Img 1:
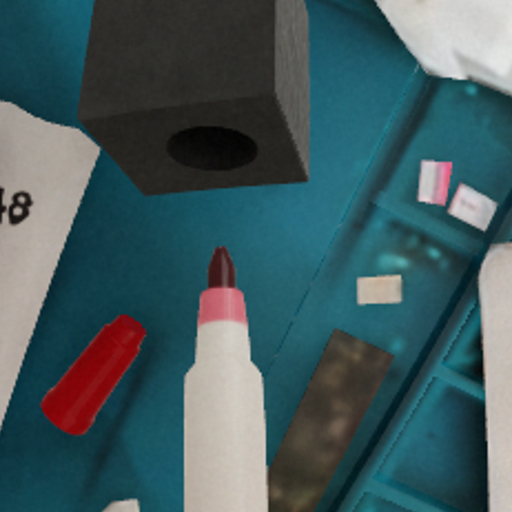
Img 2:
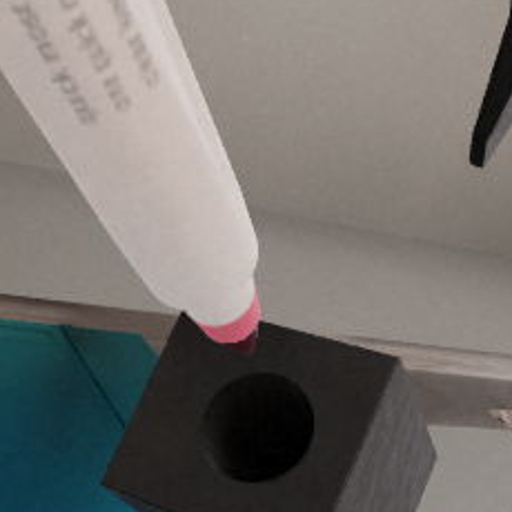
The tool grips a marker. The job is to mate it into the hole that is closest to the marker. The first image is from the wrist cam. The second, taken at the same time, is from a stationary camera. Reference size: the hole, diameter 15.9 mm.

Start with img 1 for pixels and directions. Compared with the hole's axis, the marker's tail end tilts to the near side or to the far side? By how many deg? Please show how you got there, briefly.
Leading end at [220, 246]
30 mm back along its center line: [224, 430]
If it were straight, that would be at [212, 431]
The difference has a component of 1.2 px to the near side
At about 1.03 px/mm, that's 1.2 / 1.03 = 1.2 mm
Its tail end leans asin(1.2 / 30) = 2° that way, so its leading end points to the far side
=> near side, 2°

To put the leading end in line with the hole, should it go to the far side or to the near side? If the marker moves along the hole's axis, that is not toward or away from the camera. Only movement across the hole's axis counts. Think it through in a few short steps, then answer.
Img 1: leading end at [220, 246], hole at [212, 149]
Img 2: leading end at [247, 348], hole at [255, 426]
Let g be the gap along the axis, d the offset away from img 1's camera, and s the offset to the right in img 1
s ≈ 2.3 mm
In img 1 it looks 15.4 mm out along the axis: 0.87 g + 0.5 d = 15.4
In img 2 it looks 5.0 mm across the axis (right is positive): -0.97 d + 0.22 s = 5.0
Solving: g = 20.4 mm, d = -4.6 mm
=> far side
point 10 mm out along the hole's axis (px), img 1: [209, 199]
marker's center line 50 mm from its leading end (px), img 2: [100, 68]
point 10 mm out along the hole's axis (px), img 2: [234, 399]
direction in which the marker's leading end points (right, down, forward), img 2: [0.36, 0.38, 0.85]
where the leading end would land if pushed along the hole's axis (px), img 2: [290, 410]
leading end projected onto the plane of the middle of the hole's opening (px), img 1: [226, 137]

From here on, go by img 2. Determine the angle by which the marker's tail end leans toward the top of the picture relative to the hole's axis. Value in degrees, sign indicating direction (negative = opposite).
-1

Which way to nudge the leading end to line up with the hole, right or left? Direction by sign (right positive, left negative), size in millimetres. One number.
-4.9

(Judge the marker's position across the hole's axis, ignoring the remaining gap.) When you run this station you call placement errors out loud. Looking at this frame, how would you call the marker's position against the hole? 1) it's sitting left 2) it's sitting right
2
